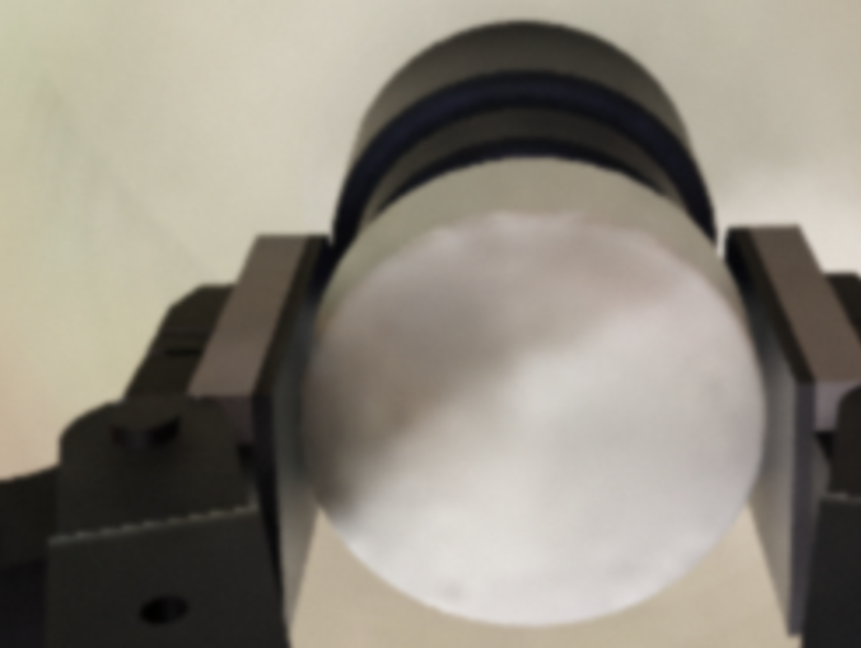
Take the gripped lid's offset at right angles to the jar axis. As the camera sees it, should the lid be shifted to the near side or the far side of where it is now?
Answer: the near side

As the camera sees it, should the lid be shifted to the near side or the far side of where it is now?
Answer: the near side
